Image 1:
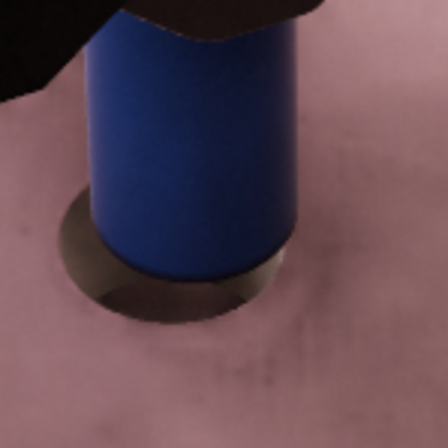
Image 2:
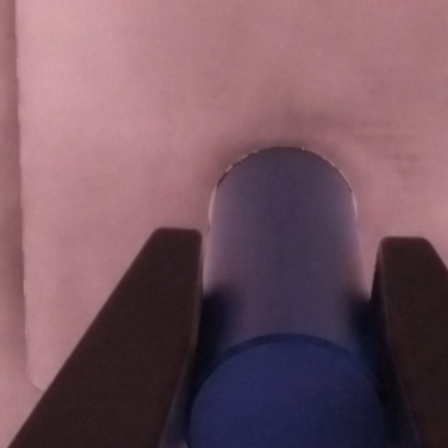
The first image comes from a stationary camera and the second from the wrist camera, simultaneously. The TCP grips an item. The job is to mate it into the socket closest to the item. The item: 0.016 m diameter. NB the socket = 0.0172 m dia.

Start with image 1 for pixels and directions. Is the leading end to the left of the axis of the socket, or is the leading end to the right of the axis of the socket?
Right

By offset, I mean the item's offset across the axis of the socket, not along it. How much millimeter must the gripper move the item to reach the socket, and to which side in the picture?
1.8 mm to the left

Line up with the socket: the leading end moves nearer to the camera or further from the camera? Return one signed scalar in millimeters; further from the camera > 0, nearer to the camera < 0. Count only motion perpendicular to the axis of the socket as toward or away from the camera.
0.0

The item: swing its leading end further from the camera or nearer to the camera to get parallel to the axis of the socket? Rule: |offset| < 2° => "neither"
neither

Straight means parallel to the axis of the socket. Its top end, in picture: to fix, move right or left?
right

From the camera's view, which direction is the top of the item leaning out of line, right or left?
Left
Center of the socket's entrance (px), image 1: (171, 239)
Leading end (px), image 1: (195, 211)
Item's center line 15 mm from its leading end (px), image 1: (191, 75)
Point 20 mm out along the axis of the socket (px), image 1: (173, 57)
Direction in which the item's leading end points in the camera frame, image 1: [0.01, 0.68, 0.73]
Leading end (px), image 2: (283, 213)
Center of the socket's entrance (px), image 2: (282, 219)
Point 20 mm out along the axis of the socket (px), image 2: (282, 281)
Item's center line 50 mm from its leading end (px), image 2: (286, 429)
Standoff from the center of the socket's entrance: 3.3 mm
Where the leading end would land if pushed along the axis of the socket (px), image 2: (283, 205)
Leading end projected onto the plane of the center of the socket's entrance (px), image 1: (194, 240)

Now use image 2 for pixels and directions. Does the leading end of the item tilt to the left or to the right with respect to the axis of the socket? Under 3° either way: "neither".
neither

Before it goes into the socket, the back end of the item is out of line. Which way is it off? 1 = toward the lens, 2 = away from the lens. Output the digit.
2

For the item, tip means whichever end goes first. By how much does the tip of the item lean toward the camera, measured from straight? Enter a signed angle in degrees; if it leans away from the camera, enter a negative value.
1.6°
